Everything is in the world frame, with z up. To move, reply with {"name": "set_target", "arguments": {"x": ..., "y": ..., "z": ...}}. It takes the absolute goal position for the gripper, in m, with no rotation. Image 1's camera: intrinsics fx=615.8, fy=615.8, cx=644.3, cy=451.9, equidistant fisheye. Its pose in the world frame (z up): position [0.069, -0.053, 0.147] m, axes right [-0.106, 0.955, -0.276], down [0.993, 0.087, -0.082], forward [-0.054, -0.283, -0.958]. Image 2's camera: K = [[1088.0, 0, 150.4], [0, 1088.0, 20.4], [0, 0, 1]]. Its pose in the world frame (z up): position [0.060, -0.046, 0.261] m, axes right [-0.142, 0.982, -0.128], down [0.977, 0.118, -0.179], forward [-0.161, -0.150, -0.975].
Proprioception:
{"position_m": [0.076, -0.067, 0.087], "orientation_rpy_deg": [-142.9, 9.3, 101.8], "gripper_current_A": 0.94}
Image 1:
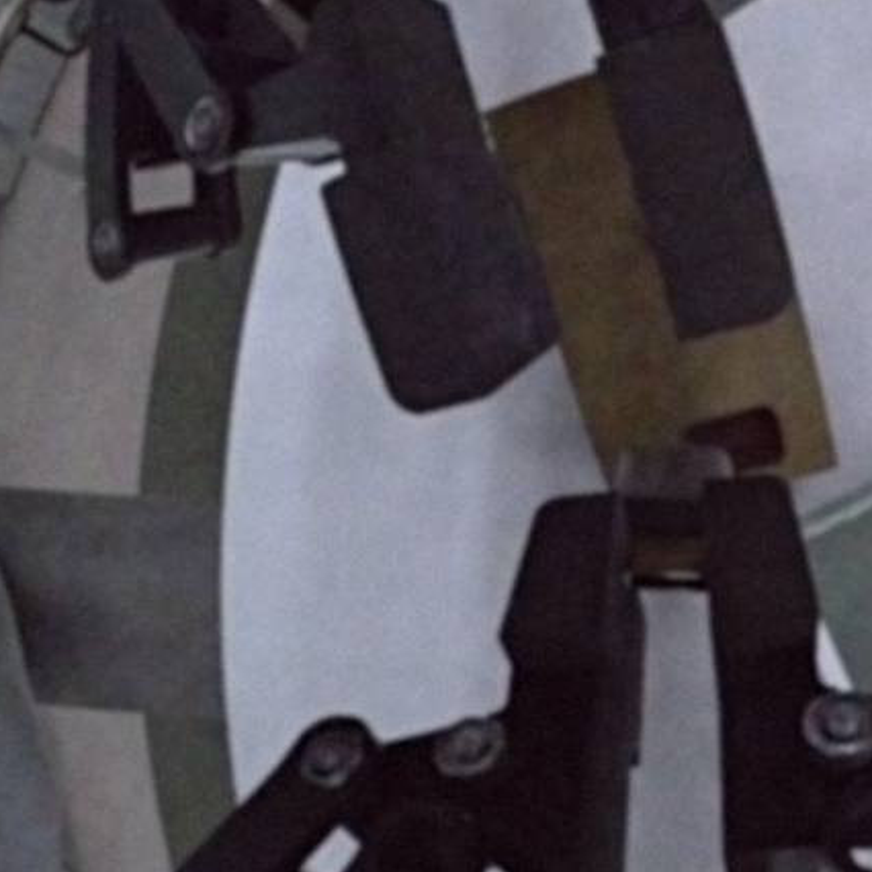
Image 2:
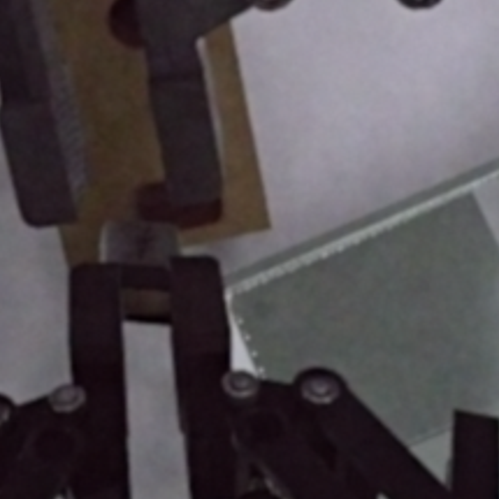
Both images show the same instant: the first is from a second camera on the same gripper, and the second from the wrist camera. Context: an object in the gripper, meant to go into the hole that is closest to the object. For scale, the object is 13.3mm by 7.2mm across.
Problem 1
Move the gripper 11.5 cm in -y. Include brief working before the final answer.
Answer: Now at [0.076, -0.067, 0.087]
Move by [0.000, -0.115, 0.000]
x: 0.076 + 0.000 = 0.076
y: -0.067 - 0.115 = -0.182
z: 0.087 + 0.000 = 0.087
So: {"name": "set_target", "arguments": {"x": 0.076, "y": -0.182, "z": 0.087}}
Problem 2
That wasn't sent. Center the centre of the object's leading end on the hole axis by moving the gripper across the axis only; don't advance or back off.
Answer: {"name": "set_target", "arguments": {"x": 0.082, "y": -0.058, "z": 0.082}}
